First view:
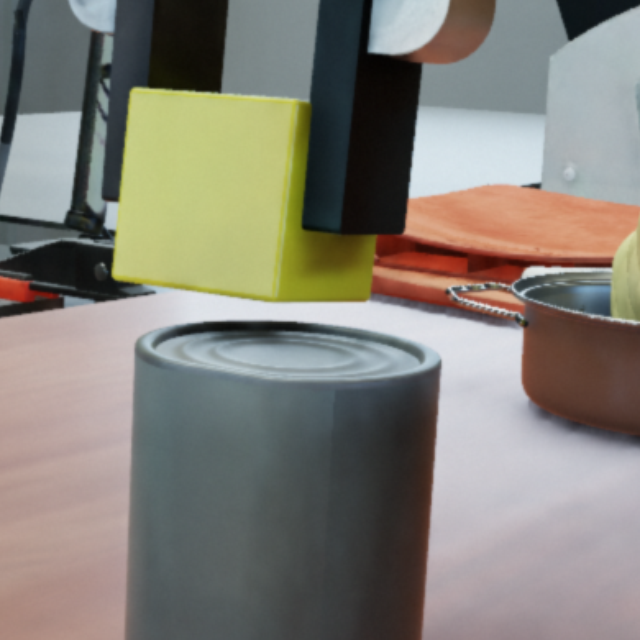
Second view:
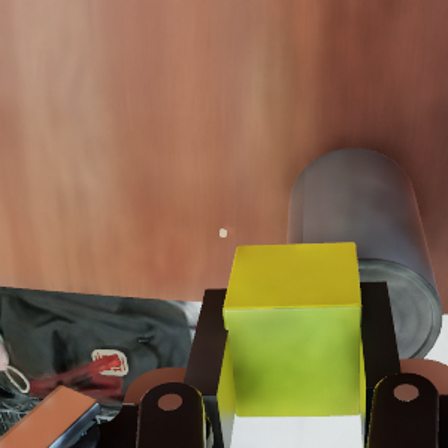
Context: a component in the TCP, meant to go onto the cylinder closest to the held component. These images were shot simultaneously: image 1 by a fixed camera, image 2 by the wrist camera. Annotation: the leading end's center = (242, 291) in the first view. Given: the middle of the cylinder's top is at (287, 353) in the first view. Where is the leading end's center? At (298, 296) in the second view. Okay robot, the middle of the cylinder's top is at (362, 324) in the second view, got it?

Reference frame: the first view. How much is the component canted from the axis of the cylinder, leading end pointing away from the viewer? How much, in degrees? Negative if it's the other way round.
-6
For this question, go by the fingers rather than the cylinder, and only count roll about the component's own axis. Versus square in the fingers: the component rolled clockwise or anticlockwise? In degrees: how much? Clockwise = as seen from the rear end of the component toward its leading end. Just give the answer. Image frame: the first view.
0 degrees
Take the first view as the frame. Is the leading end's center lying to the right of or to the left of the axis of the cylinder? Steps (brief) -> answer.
Leading end at (242, 291), cylinder at (287, 353)
Gap along the axis ≈ 5.2 mm
Pushed straight on, it lands at (241, 324)
Its miss has a component of 47.8 px to the left
Scale that way ≈ 6.81 px/mm
Offset = 47.8 / 6.81 = 7.0 mm
So: Left
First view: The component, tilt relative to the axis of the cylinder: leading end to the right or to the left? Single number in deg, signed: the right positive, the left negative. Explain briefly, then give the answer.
Leading end at (242, 291)
20 mm back along its center line: (256, 160)
If it were straight, that would be at (249, 160)
The difference has a component of 7.1 px to the right
At about 6.63 px/mm, that's 7.1 / 6.63 = 1.1 mm
Its rear end leans asin(1.1 / 20) = 3° that way, so its leading end points to the left
So: -3
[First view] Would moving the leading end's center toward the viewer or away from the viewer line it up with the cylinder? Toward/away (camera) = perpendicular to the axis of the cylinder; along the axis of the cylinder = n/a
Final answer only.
Toward
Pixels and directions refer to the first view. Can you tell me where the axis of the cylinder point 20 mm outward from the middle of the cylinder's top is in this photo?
(295, 212)
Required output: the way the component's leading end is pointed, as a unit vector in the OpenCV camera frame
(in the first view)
[-0.10, 0.99, 0.07]
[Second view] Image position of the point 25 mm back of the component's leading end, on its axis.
(295, 355)
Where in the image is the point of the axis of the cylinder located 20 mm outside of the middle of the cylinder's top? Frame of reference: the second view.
(366, 376)
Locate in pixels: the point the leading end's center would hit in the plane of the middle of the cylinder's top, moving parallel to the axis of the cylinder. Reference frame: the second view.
(299, 283)
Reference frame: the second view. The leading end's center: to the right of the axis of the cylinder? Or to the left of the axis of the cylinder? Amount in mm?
Left, 16.3 mm
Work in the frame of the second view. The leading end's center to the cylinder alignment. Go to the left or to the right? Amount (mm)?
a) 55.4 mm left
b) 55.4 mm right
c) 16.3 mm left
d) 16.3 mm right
d
